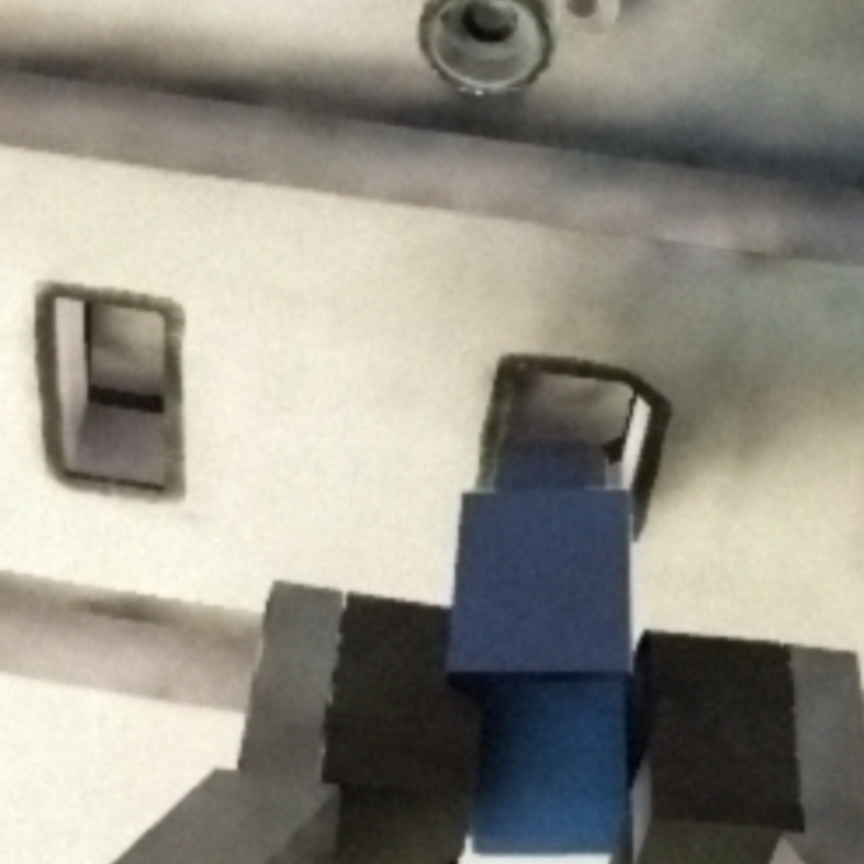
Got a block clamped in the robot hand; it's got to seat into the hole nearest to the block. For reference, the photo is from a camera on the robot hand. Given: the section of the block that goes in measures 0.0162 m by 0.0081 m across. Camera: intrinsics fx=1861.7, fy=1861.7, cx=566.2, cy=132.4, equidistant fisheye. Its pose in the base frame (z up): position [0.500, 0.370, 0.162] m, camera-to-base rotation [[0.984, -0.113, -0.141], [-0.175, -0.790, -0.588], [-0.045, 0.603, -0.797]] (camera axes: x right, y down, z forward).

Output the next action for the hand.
Tilt the block's rear end 2.9° farther from the camera, pivoting on its leading end. Turn it 10.7° clockwise, as seen from its rear end. Then slide it straight in.
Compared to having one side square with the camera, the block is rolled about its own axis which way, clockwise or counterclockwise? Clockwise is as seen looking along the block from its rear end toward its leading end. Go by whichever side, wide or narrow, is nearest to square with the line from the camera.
Counterclockwise
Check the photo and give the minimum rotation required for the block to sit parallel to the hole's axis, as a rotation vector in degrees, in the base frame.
[3, -2, 0]
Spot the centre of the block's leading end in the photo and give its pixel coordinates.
[557, 517]
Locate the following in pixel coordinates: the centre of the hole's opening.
[568, 466]
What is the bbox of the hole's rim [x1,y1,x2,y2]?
[488, 370, 649, 549]
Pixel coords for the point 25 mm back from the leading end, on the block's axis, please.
[548, 781]
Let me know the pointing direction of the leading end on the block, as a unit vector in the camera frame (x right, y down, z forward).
[0.02, -0.56, 0.83]
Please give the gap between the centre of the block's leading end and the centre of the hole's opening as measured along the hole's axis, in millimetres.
6.0 mm
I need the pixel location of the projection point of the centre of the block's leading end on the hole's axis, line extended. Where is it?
[564, 523]
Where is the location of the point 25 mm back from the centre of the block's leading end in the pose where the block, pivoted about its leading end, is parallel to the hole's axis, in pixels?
[539, 791]
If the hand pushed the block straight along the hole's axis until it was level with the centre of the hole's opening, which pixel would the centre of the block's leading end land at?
[560, 460]
